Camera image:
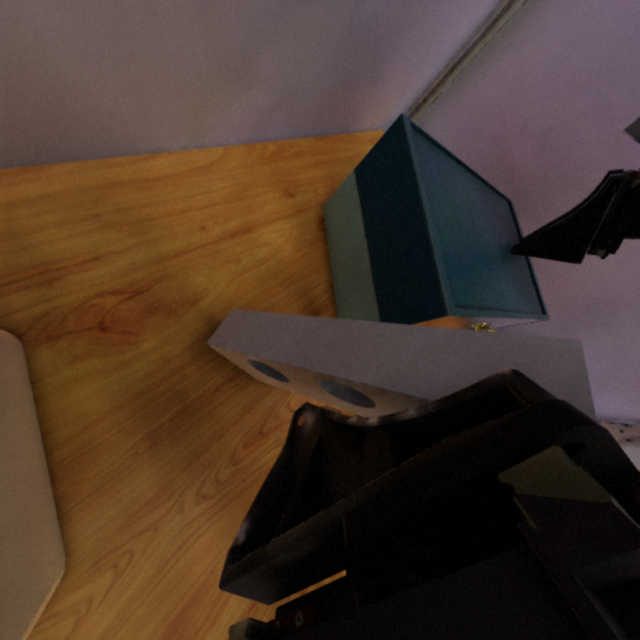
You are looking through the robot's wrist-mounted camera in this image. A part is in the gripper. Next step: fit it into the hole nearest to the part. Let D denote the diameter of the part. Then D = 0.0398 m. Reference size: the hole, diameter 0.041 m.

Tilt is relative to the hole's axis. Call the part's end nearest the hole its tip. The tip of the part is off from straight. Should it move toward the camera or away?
away
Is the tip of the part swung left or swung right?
It's swung right.
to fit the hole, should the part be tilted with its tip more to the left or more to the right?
left
